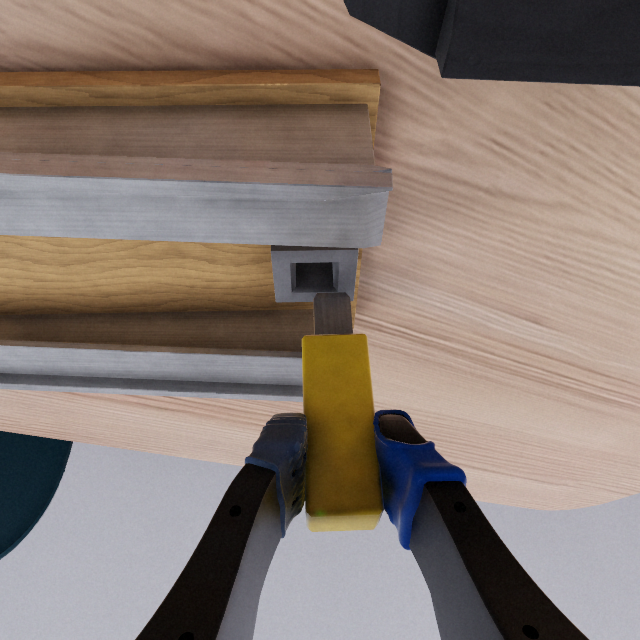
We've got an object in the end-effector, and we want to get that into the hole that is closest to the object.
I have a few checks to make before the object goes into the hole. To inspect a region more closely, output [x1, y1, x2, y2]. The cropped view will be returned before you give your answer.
[220, 210, 460, 450]
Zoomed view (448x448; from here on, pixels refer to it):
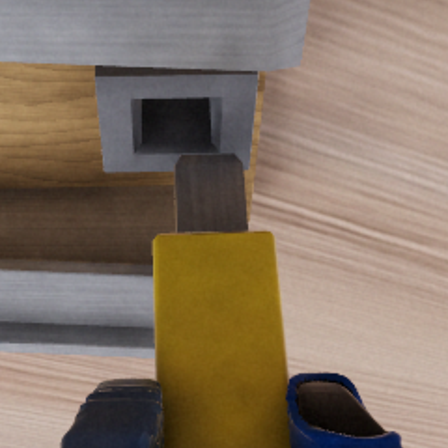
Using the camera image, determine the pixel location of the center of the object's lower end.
(207, 169)
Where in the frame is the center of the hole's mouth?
(176, 126)
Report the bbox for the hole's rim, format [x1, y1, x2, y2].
[133, 99, 219, 152]
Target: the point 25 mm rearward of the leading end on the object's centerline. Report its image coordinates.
(214, 292)
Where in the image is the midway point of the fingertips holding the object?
(221, 396)
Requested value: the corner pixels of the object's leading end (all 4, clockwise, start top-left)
(177, 152), (238, 150), (235, 184), (177, 186)
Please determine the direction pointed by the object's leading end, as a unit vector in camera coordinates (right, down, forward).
[-0.04, -0.84, 0.54]
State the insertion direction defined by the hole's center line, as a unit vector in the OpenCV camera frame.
[-0.03, -0.83, 0.56]
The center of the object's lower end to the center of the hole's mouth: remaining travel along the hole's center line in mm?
7.2 mm
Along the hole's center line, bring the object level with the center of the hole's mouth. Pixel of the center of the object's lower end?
(205, 137)
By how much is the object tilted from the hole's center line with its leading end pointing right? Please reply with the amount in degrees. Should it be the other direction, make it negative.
-0.5
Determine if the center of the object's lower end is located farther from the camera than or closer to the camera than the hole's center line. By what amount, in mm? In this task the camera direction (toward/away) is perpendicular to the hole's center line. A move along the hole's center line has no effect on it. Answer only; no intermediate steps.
3.4 mm farther
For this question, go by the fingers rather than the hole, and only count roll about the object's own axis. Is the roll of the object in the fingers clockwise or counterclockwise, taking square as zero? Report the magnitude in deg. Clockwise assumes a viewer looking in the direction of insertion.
0.2 degrees counterclockwise
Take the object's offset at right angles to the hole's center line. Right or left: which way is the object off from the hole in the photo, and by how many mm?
Right, 5.2 mm
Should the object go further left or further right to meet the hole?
left
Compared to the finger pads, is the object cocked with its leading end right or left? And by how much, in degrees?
1.2 degrees left
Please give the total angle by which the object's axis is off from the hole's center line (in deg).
1.2
